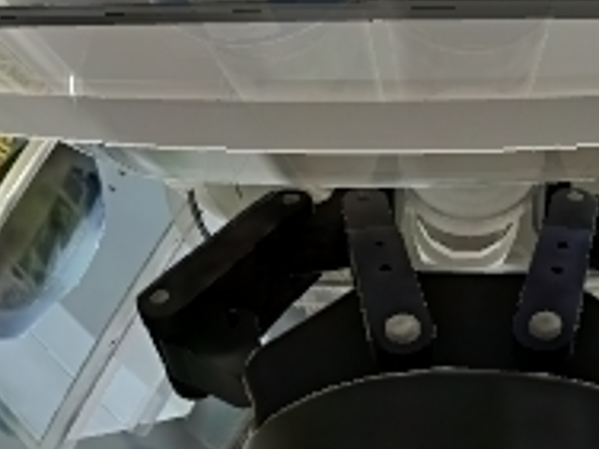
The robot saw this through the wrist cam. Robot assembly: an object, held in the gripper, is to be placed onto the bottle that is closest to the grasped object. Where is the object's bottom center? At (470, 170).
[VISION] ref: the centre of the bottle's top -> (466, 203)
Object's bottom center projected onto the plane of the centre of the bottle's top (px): (466, 196)
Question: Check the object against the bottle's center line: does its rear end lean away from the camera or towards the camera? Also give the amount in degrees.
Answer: Away, 1 degree
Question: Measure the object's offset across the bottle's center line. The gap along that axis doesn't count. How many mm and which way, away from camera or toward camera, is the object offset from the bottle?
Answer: 2.6 mm away from the camera.
